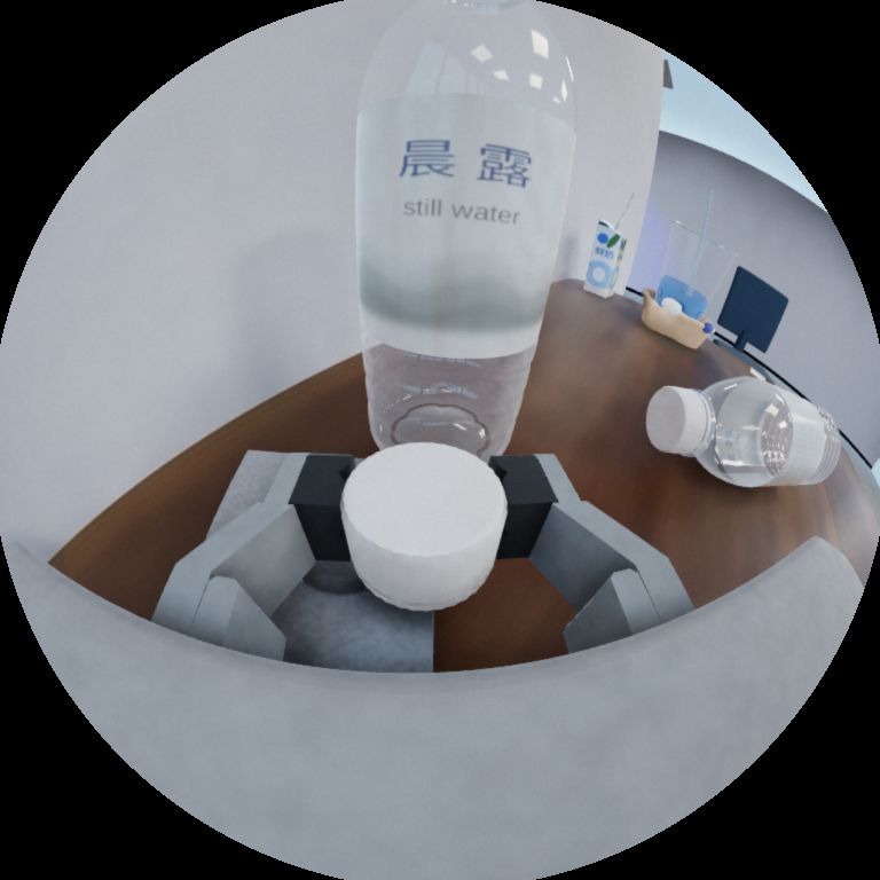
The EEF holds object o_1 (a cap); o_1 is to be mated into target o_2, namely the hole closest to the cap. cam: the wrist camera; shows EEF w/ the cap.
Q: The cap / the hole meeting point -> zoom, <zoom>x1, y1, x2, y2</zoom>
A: <zoom>180, 340, 700, 860</zoom>
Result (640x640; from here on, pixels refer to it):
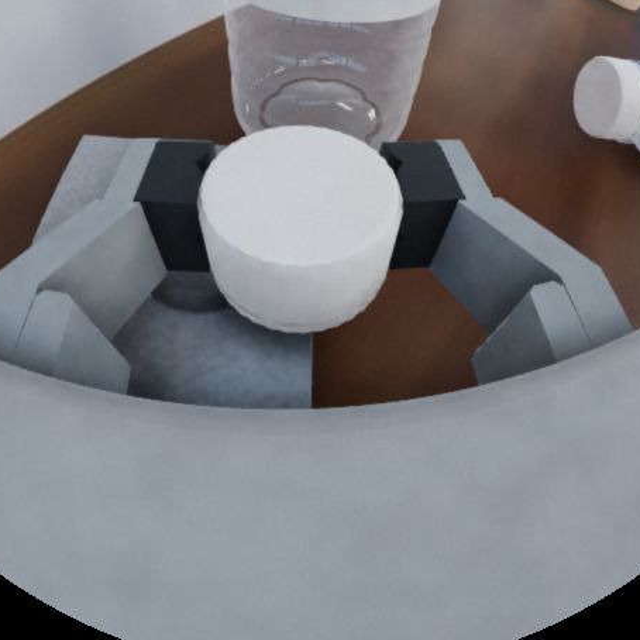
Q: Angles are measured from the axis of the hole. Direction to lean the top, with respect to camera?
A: Toward the camera.
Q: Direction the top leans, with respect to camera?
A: Away from the camera.
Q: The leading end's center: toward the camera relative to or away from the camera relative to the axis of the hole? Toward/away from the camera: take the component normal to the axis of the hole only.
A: toward
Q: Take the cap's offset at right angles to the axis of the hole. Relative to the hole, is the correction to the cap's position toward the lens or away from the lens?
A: Away from the lens
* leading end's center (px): [299, 255]
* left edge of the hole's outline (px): [127, 251]
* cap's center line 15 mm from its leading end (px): [300, 197]
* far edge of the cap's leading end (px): [278, 195]
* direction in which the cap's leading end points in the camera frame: [-0.05, 0.82, 0.57]
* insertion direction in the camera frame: [-0.06, 0.71, 0.70]
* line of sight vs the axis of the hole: 30°
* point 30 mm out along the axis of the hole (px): [163, 144]
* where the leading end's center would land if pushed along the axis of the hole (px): [298, 274]
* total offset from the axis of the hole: 22 mm
